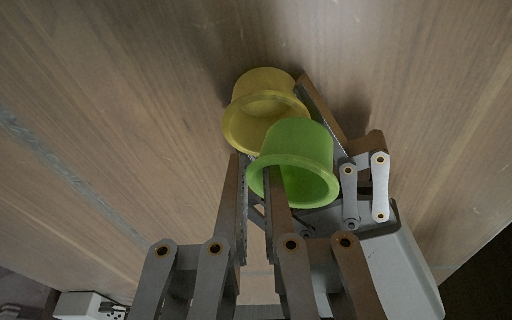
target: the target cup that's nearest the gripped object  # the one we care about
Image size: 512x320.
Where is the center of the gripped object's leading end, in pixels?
(299, 137)

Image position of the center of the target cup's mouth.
(266, 129)

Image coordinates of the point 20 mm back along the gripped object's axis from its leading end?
(294, 165)

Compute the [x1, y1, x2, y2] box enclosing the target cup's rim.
[229, 101, 303, 152]

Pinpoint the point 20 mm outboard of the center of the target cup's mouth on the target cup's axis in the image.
(266, 154)

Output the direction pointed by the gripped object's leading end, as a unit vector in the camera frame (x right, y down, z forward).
[0.23, -0.81, 0.54]

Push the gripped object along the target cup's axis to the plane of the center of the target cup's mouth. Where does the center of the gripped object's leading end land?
(298, 129)

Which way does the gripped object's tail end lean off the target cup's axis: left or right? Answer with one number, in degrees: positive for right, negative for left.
-13.0

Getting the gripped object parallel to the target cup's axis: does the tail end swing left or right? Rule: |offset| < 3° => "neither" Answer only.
right
